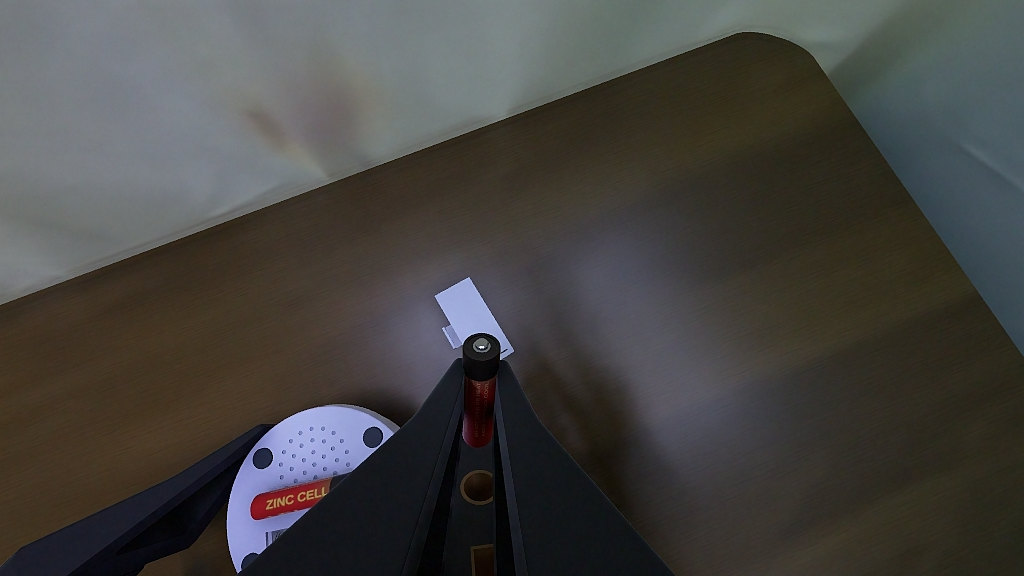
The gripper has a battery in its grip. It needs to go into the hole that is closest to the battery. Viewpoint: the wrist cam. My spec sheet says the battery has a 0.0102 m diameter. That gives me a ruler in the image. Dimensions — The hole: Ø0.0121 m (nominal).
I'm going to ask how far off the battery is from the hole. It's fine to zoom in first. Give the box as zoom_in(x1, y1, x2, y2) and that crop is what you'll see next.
zoom_in(350, 296, 630, 576)
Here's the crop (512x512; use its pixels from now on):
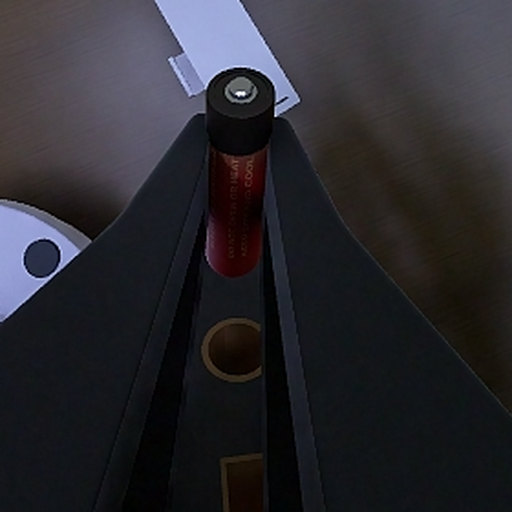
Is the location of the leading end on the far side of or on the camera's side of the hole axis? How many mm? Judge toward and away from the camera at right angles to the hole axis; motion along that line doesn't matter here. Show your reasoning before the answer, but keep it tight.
Leading end at (233, 252), hole at (237, 348)
Gap along the axis ≈ 28.3 mm
Pushed straight in, it lands at (226, 361)
Its miss has a component of 13.2 px towards the camera
Scale that way ≈ 4.44 px/mm
Offset = 13.2 / 4.44 = 3.0 mm
=> 3.0 mm to the camera's side
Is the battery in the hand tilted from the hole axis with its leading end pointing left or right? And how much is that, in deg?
0 degrees
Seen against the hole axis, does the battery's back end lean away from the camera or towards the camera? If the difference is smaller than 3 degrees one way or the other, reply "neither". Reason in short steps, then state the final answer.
If it were straight, the battery would be seen about 46° from end-on
It's seen about 30° from end-on
Its back end leans 46 - 30 = 16° towards the camera, so its leading end points away from the camera
=> towards
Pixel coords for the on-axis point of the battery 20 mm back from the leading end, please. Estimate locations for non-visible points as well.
(236, 187)
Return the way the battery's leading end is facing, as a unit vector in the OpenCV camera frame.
[-0.08, 0.79, 0.61]
